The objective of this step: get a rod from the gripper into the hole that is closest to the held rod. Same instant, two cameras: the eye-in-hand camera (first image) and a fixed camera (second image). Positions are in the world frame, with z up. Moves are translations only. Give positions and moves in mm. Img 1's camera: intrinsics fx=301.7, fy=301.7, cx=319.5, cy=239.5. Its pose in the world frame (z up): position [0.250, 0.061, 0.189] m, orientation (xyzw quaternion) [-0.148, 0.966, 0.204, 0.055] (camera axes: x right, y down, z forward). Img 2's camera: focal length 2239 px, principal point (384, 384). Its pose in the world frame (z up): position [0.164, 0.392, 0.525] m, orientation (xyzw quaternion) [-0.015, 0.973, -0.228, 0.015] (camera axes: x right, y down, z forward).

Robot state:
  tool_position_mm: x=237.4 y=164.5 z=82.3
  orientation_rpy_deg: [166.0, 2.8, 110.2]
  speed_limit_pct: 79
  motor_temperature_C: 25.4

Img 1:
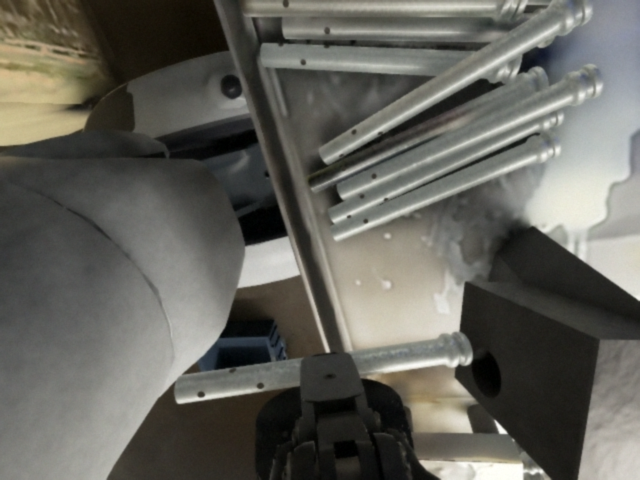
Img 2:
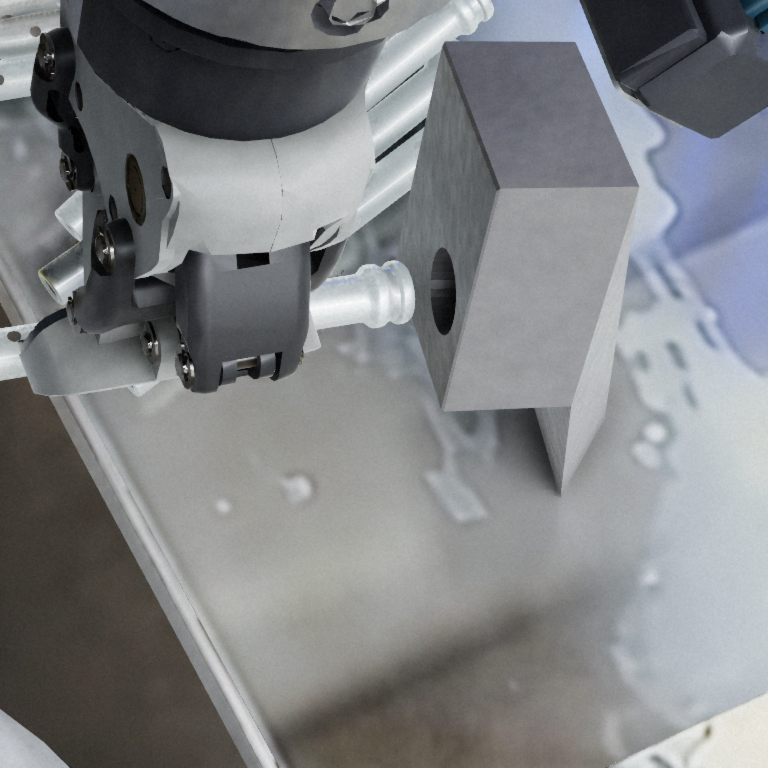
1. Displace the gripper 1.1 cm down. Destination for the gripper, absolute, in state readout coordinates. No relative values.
x=237.4 y=164.5 z=71.3

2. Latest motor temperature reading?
25.4 C
